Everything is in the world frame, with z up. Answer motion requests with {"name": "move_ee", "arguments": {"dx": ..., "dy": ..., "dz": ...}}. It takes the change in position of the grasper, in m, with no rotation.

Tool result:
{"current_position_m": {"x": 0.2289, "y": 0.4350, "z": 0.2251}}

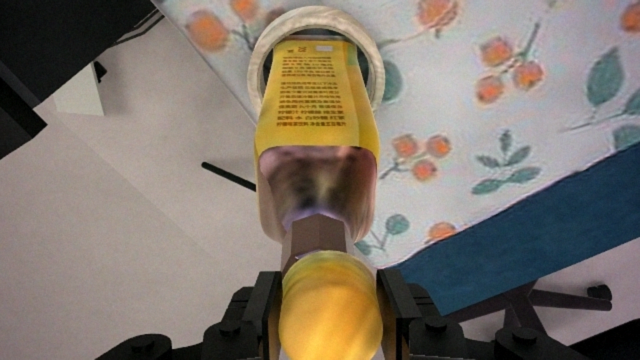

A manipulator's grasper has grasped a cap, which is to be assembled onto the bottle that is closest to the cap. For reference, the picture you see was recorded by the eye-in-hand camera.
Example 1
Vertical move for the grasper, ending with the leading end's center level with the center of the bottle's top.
{"name": "move_ee", "arguments": {"dx": 0.0000, "dy": 0.0000, "dz": -0.0092}}
